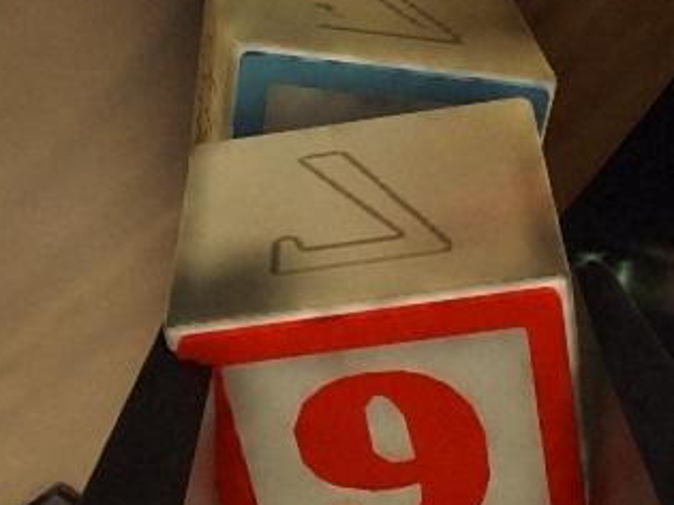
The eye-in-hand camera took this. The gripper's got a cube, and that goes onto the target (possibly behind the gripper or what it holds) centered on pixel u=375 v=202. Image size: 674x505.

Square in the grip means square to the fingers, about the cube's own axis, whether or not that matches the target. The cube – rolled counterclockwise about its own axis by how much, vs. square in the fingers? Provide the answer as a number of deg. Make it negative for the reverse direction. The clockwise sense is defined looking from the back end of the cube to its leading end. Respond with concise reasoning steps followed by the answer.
Across its leading end, its midline runs from (226, 281) to (547, 234)
Square in the fingers, that would run from (222, 257) to (547, 258)
So it's rolled about 10° counterclockwise
So: 10
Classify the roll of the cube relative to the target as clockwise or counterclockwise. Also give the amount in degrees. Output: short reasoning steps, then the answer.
Across its leading end, its midline runs from (226, 281) to (547, 234)
Matched to the target, that would run from (223, 236) to (543, 279)
So it's rolled about 19° counterclockwise
So: Counterclockwise, 19°
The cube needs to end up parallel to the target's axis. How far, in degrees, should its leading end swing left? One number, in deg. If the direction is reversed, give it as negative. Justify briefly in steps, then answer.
Leading end at (385, 258)
20 mm back along its center line: (391, 398)
If it were straight, that would be at (413, 396)
The difference has a component of 21.6 px left
At about 12.38 px/mm, that's 21.6 / 12.38 = 1.7 mm
Its back end leans asin(1.7 / 20) = 5° that way, so its leading end points right
So: 5
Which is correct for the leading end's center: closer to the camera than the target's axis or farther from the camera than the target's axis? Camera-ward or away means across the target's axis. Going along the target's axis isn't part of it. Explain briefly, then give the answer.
Leading end at (385, 258), target at (375, 202)
Gap along the axis ≈ 5.5 mm
Pushed straight on, it lands at (378, 225)
Its miss has a component of 22.7 px farther from the camera
Scale that way ≈ 8.97 px/mm
Offset = 22.7 / 8.97 = 2.5 mm
So: Farther
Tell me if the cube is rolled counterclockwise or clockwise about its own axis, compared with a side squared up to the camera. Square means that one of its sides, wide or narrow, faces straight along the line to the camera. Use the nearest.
Counterclockwise
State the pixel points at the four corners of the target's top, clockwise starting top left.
(241, 53), (561, 86), (493, 334), (204, 310)
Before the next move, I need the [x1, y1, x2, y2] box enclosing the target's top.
[204, 53, 561, 334]
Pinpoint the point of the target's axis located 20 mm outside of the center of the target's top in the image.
(401, 331)
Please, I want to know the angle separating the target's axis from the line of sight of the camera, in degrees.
33°
